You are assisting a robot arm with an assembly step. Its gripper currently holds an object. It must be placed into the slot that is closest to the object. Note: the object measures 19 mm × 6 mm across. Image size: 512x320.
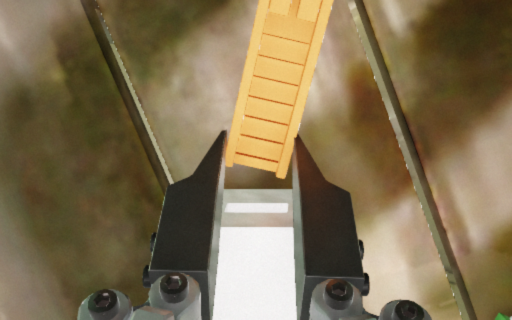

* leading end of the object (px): (254, 169)
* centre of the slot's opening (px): (256, 207)
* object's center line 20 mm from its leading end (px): (269, 107)
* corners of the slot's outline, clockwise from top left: (227, 203), (288, 203), (287, 212), (223, 212)
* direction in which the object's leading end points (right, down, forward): [-0.22, 0.89, 0.40]
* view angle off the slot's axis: 65 degrees
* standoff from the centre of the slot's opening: 13.9 mm
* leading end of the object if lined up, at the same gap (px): (254, 166)
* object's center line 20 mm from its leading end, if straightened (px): (250, 104)
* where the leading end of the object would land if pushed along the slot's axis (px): (256, 210)

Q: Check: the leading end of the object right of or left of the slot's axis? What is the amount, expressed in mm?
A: 0.1 mm left

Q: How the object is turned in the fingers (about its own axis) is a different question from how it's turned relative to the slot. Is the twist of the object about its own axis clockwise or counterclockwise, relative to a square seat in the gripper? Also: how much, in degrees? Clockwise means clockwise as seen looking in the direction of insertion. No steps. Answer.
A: 1 degree clockwise

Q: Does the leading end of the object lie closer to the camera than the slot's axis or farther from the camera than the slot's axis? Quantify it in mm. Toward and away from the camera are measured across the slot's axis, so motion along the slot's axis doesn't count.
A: 2.1 mm closer

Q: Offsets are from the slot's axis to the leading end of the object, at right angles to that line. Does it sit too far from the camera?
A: No.

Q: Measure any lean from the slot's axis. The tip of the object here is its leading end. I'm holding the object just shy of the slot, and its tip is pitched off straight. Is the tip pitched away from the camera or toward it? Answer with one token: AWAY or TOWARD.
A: AWAY

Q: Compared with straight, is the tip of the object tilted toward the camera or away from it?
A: The tip is tilted 4° away from the camera.

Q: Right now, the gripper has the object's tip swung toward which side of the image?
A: Left
